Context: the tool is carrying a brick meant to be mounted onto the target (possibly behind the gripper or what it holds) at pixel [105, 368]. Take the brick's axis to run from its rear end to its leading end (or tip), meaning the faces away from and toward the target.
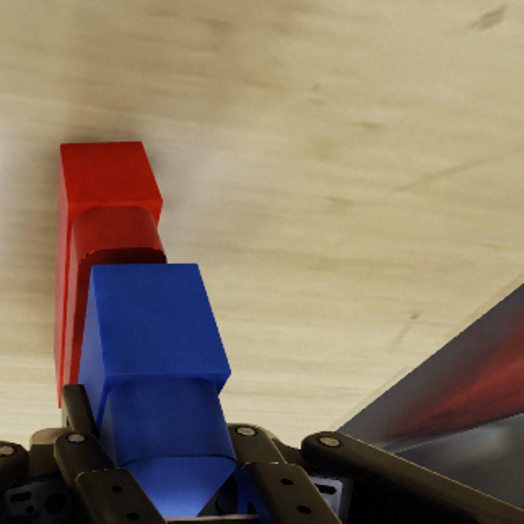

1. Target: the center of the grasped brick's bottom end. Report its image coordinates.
(117, 379)
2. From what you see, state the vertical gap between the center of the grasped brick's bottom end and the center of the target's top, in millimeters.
3.7 mm
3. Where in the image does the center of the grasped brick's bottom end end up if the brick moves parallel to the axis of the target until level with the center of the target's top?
(116, 371)
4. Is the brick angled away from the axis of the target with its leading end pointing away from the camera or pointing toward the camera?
toward
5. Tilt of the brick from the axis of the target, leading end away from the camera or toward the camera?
toward
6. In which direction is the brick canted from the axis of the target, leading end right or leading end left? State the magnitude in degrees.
right, 1.8°
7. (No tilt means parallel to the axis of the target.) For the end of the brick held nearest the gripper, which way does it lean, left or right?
left
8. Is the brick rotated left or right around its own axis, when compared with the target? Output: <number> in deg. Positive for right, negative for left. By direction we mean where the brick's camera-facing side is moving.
0.1
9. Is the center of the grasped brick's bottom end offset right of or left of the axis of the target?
right
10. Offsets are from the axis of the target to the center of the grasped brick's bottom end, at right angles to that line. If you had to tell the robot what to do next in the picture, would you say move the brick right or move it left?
I'd say move it left.
